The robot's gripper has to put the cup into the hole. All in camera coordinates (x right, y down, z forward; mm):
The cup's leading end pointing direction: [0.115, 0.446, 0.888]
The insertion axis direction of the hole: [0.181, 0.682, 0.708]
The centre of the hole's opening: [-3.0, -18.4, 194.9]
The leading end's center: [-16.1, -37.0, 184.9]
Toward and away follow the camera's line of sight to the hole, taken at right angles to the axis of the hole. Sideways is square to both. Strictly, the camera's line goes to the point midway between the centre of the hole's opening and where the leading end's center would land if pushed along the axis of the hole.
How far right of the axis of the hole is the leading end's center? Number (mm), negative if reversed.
-8
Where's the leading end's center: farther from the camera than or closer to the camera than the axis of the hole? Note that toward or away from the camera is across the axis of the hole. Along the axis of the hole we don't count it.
farther
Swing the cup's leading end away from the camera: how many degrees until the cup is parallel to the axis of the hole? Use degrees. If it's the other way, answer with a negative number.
-17
